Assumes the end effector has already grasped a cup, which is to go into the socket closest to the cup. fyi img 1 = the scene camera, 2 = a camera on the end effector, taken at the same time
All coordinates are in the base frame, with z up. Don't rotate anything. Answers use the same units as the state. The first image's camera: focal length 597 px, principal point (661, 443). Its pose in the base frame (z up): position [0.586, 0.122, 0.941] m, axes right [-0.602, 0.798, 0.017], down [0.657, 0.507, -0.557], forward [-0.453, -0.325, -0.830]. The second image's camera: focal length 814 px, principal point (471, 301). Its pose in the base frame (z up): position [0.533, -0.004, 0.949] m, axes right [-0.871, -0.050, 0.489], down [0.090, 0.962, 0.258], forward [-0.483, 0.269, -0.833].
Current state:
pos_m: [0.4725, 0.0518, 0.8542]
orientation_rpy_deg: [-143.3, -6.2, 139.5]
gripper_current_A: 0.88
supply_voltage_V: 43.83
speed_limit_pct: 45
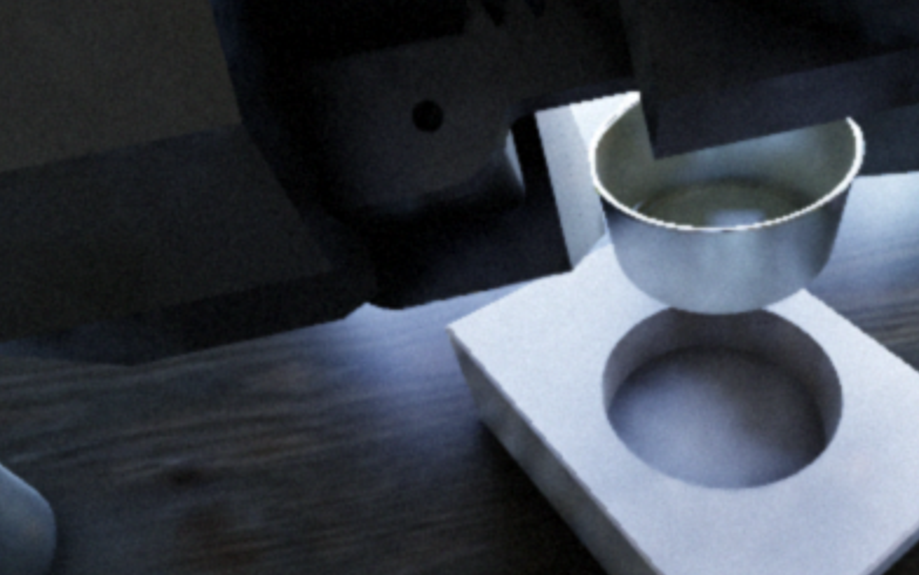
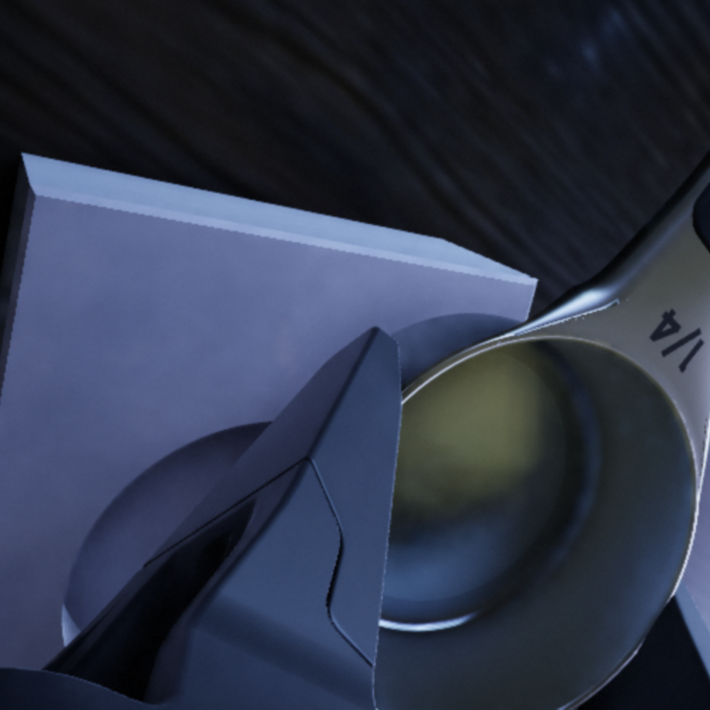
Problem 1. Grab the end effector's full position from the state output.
[0.4725, 0.0518, 0.8542]

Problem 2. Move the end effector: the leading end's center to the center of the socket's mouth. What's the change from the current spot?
[0.0286, 0.0207, -0.0140]

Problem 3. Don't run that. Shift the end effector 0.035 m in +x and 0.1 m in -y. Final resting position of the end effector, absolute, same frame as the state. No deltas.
[0.5075, -0.0482, 0.8542]
